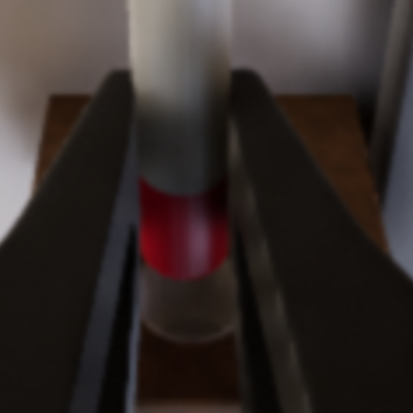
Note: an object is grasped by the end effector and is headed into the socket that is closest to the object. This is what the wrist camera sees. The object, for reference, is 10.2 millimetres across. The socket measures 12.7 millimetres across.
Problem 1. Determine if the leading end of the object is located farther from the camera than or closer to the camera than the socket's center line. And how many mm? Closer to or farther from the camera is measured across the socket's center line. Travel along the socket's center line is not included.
1.5 mm farther
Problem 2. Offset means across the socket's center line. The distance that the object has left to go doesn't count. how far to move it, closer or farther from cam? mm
closer, 1.5 mm
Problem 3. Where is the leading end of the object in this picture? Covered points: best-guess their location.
(184, 253)
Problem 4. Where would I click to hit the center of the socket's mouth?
(191, 291)
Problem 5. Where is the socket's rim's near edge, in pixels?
(191, 338)
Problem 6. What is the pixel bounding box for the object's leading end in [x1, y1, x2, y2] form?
[142, 220, 227, 288]
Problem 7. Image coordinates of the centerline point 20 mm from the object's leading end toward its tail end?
(182, 123)
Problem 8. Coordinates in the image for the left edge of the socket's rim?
(137, 291)
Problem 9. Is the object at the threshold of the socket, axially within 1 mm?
No
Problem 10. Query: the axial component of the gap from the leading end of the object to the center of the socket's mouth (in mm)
4.7
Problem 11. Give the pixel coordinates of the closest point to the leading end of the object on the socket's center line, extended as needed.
(191, 263)
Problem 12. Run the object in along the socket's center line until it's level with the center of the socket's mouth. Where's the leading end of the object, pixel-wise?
(185, 280)
